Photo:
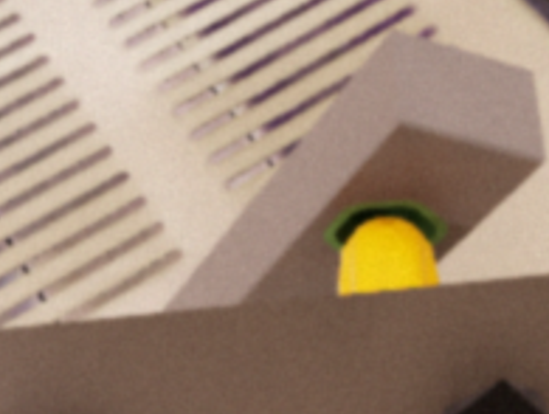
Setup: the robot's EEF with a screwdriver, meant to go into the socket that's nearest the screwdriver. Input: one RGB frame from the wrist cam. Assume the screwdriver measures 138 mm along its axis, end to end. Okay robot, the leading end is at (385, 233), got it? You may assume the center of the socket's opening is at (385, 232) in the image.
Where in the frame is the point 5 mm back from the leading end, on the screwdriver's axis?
(387, 263)
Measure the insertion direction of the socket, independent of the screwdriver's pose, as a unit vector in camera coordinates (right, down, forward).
[-0.05, -0.79, 0.61]
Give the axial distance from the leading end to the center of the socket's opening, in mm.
2.5 mm
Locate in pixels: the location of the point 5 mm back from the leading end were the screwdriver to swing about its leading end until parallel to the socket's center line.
(387, 265)
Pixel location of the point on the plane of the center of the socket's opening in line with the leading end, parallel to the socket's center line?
(384, 218)
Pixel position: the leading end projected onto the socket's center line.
(386, 247)
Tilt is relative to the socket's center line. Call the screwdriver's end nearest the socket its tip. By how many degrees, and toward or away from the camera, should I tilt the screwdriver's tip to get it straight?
4 degrees, toward the camera.
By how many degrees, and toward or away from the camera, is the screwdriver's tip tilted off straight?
4 degrees, away from the camera.
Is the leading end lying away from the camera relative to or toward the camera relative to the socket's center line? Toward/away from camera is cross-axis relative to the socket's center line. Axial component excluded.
toward
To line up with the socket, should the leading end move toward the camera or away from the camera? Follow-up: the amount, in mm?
away, 3.8 mm
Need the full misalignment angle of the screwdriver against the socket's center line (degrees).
4 degrees
